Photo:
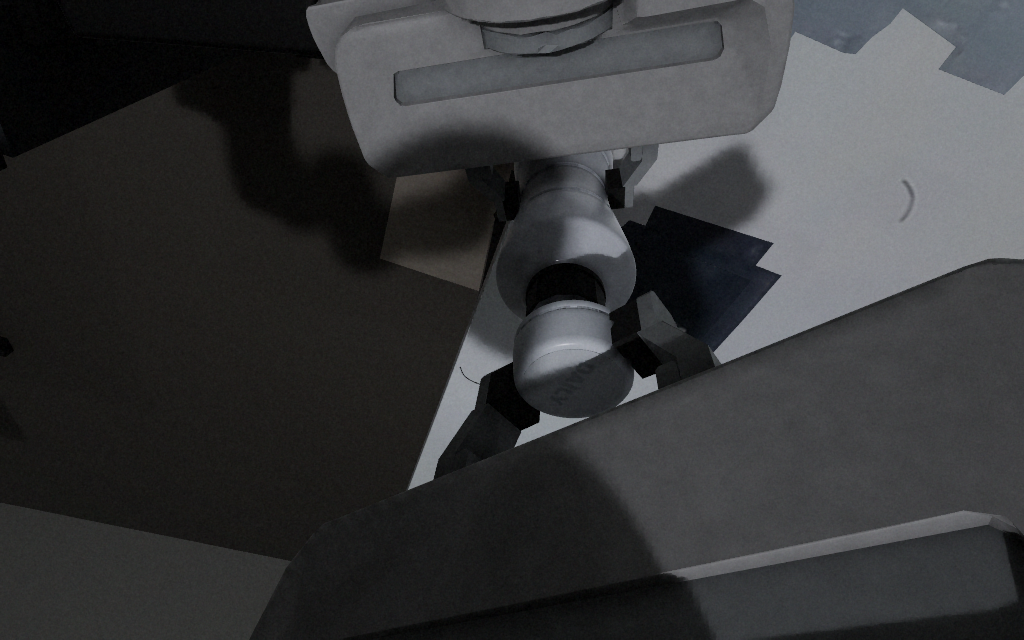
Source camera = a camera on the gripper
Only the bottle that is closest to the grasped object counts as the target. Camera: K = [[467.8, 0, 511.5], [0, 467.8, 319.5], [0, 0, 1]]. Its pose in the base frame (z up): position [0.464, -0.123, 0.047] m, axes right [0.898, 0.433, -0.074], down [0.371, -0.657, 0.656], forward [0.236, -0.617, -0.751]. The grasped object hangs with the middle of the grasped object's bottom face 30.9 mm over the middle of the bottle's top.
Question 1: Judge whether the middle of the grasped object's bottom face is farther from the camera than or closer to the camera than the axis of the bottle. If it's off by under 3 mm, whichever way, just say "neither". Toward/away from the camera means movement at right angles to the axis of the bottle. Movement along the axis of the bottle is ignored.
closer

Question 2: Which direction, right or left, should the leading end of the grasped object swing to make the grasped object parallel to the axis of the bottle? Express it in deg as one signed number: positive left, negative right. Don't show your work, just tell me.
0

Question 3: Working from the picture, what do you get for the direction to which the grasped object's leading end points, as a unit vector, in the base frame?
[0.00, 0.01, -1.00]

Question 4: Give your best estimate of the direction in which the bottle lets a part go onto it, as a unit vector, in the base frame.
[0.00, 0.00, -1.00]

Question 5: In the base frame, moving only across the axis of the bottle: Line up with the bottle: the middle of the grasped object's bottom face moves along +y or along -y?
-y

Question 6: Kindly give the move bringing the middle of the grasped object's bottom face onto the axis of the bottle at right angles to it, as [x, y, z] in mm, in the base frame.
[7.3, -16.4, 0.0]

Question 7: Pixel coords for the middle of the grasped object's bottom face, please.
(571, 343)

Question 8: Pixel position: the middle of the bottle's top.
(565, 323)

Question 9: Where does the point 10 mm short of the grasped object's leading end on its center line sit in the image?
(572, 364)

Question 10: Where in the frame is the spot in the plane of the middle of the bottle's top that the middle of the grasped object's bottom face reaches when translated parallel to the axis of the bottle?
(570, 289)

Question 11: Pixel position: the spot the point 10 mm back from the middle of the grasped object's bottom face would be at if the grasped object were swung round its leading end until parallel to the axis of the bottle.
(572, 364)

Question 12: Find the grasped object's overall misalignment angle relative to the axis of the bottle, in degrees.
0
